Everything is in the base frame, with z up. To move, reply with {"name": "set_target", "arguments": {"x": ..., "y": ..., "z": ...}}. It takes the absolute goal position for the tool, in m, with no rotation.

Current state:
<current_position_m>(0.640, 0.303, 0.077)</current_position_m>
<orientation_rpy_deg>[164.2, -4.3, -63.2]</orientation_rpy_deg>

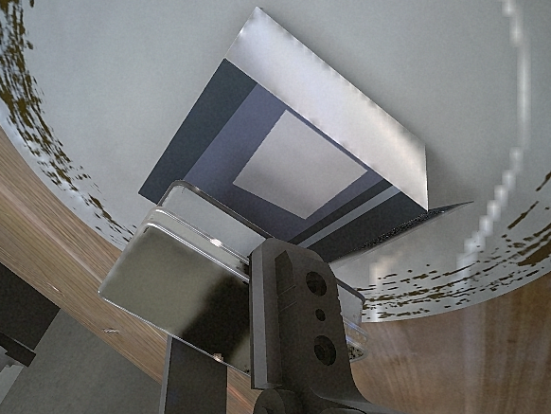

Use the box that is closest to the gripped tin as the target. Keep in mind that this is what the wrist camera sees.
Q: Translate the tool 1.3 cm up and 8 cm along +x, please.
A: {"name": "set_target", "arguments": {"x": 0.720, "y": 0.303, "z": 0.090}}
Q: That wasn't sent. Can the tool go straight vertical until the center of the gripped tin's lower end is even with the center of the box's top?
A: {"name": "set_target", "arguments": {"x": 0.640, "y": 0.303, "z": 0.050}}
